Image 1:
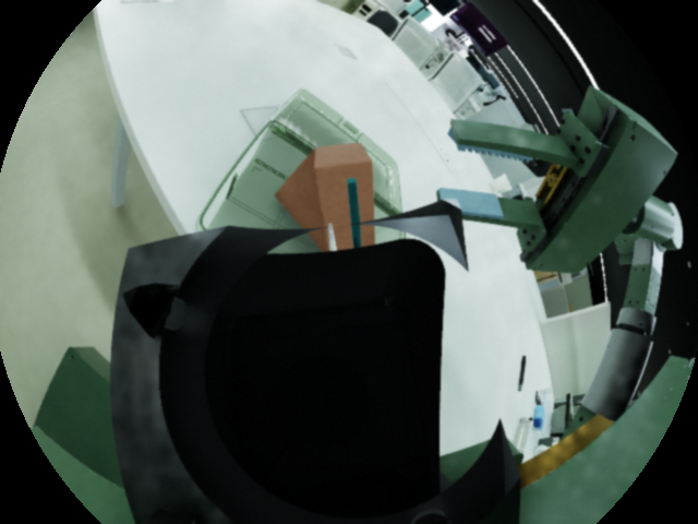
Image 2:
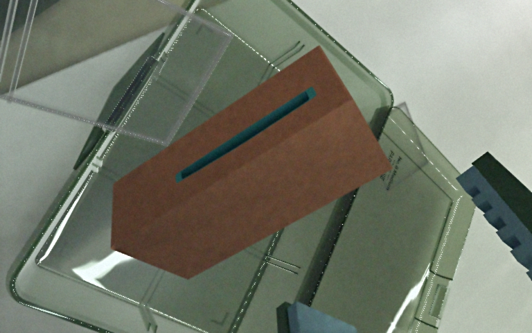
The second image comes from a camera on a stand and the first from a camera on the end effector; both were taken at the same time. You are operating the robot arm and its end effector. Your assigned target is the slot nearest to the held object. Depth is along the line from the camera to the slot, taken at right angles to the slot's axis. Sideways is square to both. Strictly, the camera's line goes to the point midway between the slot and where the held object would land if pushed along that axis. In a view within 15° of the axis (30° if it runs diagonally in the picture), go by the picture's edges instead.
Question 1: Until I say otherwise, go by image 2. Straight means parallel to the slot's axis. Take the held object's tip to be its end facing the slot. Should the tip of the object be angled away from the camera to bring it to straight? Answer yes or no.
yes
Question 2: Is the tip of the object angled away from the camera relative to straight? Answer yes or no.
no
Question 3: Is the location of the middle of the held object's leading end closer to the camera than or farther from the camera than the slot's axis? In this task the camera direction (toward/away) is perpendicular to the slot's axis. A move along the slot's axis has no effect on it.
Farther
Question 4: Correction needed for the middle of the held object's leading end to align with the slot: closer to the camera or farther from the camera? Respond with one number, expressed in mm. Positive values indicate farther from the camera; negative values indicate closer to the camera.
-15.5
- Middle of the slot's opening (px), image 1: (355, 222)
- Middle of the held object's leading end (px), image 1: (334, 247)
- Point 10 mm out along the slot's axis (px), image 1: (357, 231)
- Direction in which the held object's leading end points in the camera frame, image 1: [-0.13, -0.90, 0.41]
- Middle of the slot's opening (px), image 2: (241, 138)
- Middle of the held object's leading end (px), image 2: (197, 96)
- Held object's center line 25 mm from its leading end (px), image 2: (124, 69)
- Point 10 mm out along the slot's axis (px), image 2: (224, 122)
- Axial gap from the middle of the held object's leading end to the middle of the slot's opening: 14.3 mm
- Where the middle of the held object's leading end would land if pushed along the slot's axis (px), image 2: (222, 119)
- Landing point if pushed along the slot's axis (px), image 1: (333, 233)
